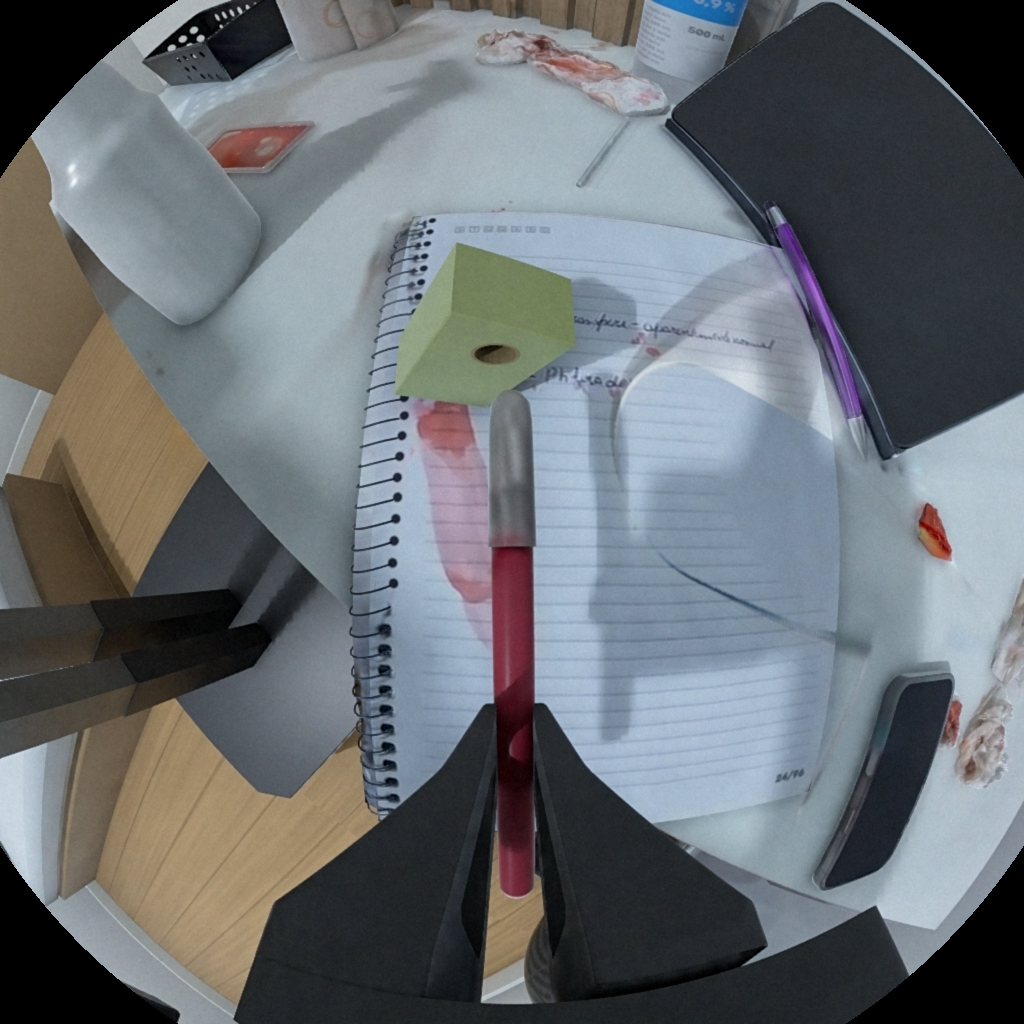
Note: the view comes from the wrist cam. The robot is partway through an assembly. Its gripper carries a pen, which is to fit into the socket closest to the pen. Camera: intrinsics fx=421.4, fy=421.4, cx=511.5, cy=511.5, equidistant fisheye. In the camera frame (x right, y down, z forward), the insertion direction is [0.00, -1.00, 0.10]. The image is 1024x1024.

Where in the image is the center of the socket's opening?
(495, 354)
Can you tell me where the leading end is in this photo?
(510, 392)
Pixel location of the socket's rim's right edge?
(516, 354)
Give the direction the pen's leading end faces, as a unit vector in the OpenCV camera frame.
[-0.01, -0.99, 0.13]
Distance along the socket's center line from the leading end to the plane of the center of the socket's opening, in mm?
13.9 mm
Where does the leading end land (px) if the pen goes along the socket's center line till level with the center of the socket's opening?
(510, 346)
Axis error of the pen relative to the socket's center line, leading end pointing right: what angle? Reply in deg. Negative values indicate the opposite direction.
-1
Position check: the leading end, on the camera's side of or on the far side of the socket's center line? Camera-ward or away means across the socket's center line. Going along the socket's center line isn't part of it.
Camera's side
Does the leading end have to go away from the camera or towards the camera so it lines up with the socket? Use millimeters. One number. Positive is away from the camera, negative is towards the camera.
+5.4
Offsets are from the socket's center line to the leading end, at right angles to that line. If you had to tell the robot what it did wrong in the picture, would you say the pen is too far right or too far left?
I'd say it's too far right.
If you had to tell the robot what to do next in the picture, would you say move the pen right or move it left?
I'd say move it left.
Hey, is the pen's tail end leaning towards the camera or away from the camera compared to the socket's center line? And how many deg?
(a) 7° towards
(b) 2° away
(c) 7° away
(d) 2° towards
d
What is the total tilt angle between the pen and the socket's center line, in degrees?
2°
